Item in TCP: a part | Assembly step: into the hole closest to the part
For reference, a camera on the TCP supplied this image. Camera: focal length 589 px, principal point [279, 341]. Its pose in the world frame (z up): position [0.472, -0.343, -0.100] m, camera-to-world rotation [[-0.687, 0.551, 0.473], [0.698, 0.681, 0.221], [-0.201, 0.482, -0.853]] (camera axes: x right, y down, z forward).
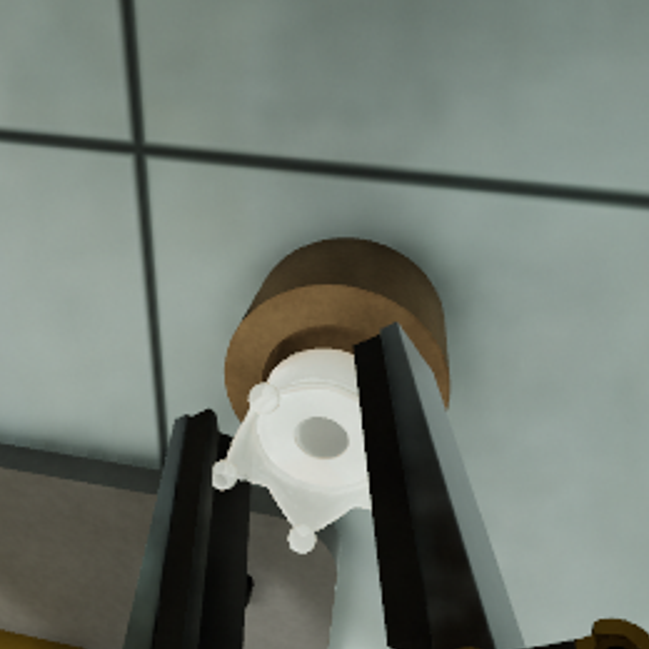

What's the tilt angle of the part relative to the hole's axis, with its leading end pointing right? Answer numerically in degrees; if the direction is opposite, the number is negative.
1

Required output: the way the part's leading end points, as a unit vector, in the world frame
[-0.01, 0.01, -1.00]

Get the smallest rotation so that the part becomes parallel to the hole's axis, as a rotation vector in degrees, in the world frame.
[0, 0, 0]

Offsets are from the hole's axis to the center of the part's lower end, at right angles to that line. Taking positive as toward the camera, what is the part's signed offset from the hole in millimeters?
+3 mm

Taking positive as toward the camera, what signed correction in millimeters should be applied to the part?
-3 mm

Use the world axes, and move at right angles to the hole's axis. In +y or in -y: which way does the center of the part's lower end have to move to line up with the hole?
+y
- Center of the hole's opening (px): [332, 389]
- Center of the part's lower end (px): [328, 406]
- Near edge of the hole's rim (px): [346, 327]
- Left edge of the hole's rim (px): [262, 373]
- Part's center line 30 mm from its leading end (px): [312, 476]
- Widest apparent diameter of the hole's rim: 146 px
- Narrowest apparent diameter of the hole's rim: 120 px
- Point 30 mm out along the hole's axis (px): [318, 451]
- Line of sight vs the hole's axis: 34°
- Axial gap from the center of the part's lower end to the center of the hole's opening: 14 mm
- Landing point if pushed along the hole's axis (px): [334, 380]
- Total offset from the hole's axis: 3 mm
